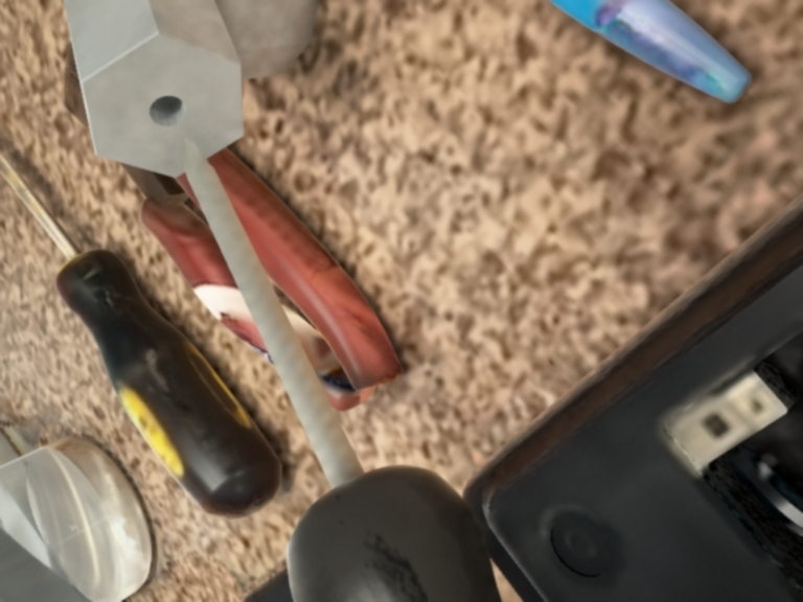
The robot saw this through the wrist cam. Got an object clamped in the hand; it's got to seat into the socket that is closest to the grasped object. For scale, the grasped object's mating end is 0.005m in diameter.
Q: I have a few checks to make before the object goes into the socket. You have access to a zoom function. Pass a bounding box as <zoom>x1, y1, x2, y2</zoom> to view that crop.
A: <zoom>80, 70, 320, 310</zoom>
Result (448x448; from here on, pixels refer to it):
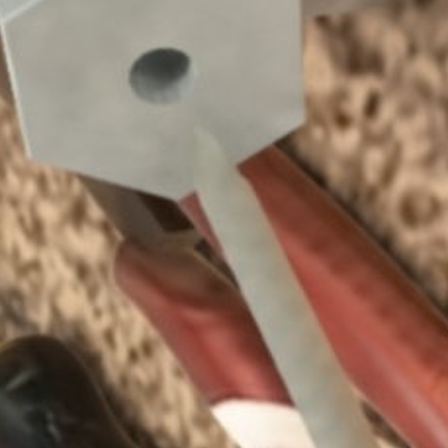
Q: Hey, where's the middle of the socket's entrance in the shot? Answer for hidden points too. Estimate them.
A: x=163, y=76
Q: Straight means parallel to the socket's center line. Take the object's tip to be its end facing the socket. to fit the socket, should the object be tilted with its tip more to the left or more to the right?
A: right
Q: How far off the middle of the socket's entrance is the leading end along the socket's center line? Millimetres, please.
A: 4.8 mm
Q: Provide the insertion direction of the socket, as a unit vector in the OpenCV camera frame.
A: [-0.35, -0.72, 0.60]
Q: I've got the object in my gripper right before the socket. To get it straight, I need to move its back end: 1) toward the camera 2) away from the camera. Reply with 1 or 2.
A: 1
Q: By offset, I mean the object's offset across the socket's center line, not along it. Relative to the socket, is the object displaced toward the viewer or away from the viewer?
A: Away from the viewer
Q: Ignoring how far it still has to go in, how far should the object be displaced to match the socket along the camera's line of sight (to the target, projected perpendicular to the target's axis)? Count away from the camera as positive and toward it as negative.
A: -3.4 mm
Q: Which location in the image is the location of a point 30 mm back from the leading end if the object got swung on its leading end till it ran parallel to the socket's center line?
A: x=261, y=337
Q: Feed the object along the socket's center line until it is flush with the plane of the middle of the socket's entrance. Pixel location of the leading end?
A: x=185, y=100
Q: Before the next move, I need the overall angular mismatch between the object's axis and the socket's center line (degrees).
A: 7°
